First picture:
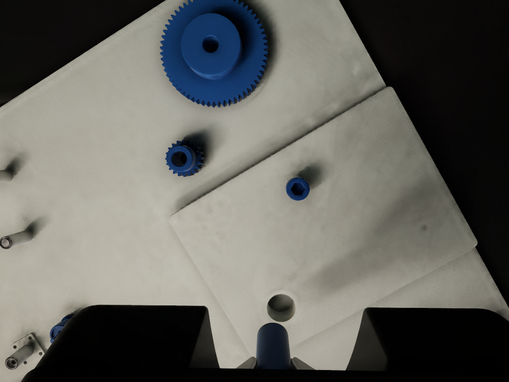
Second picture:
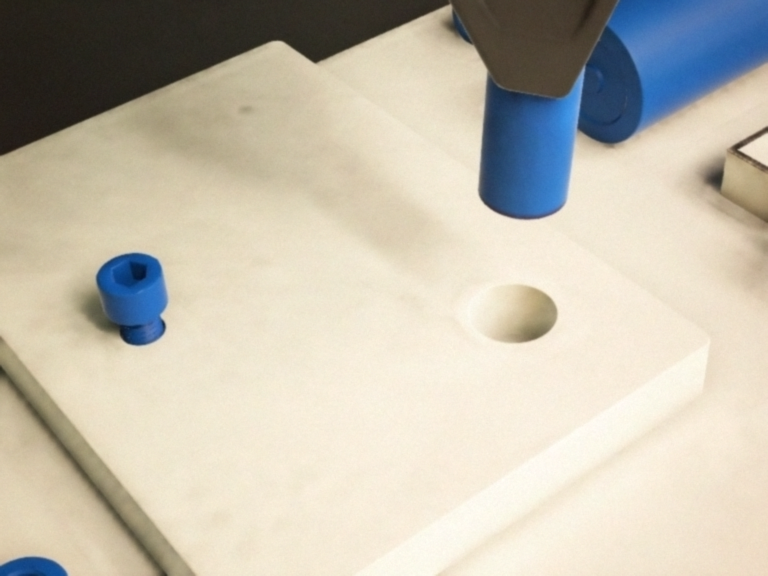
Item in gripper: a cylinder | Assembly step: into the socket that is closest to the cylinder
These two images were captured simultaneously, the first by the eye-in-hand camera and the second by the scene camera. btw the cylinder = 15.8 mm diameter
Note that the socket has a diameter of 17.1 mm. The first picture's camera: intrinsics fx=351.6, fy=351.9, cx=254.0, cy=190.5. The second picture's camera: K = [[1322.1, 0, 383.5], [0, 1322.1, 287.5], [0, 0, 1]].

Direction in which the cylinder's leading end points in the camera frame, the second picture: [-0.02, 0.75, 0.66]
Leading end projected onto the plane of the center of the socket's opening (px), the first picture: (271, 308)
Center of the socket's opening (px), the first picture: (281, 308)

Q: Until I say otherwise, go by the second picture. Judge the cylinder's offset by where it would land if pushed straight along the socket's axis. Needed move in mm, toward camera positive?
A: -5.8 mm

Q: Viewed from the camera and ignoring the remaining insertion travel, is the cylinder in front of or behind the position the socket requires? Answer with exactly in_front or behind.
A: in_front
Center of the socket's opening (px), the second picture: (512, 312)

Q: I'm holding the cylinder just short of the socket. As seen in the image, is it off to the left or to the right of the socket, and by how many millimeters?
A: To the right, 1.4 mm

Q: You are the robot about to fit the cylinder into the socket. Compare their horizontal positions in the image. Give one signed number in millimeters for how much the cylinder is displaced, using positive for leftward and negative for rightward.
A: -1.4 mm
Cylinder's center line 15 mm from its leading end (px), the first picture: (273, 354)
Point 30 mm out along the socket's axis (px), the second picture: (514, 190)
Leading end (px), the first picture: (272, 336)

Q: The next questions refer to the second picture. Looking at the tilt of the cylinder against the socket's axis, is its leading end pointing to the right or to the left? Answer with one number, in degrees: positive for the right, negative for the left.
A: -4
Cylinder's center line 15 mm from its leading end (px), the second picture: (530, 123)
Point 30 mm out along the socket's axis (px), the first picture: (284, 332)
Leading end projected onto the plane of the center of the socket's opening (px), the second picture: (519, 332)
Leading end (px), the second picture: (522, 194)
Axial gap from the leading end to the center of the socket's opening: 33.6 mm
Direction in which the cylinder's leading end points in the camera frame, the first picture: [0.04, -0.16, 0.99]
